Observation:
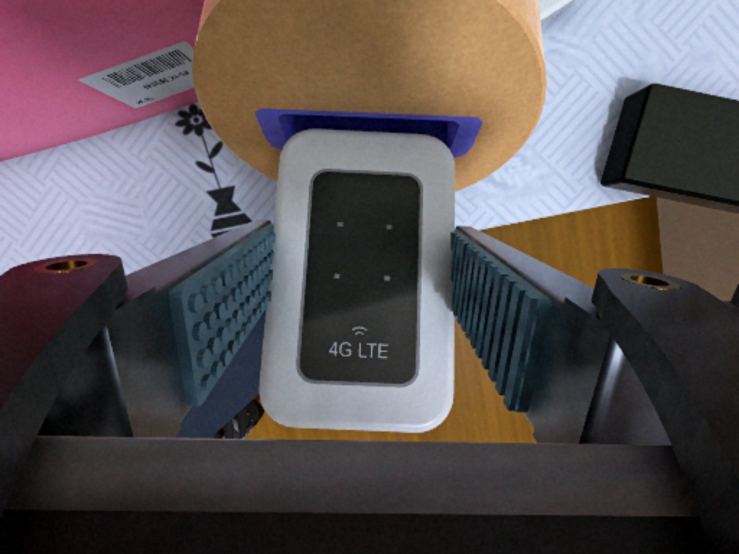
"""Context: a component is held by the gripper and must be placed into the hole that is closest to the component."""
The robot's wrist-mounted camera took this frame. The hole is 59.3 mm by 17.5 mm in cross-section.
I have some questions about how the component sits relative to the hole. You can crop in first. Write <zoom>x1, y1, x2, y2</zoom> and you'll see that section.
<zoom>110, 80, 560, 530</zoom>
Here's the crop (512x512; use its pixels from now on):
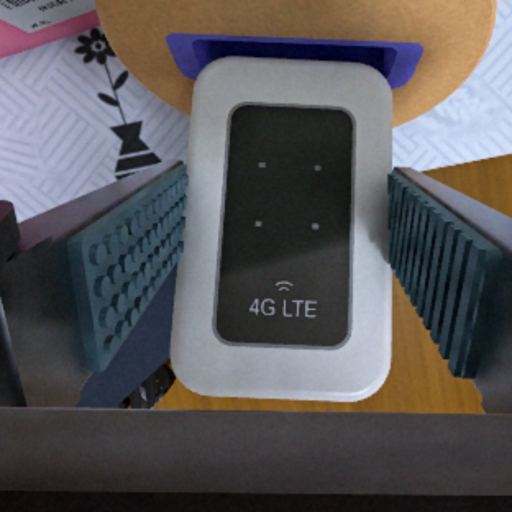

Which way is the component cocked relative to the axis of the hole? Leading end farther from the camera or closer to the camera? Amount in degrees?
closer, 5°

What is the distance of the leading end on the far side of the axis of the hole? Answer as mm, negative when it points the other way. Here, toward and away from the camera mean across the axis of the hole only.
-0.3
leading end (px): (294, 69)
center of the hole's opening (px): (294, 63)
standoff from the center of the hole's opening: 2.2 mm
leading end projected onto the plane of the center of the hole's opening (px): (295, 62)
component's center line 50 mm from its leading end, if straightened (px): (286, 230)
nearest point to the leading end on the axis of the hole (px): (294, 69)
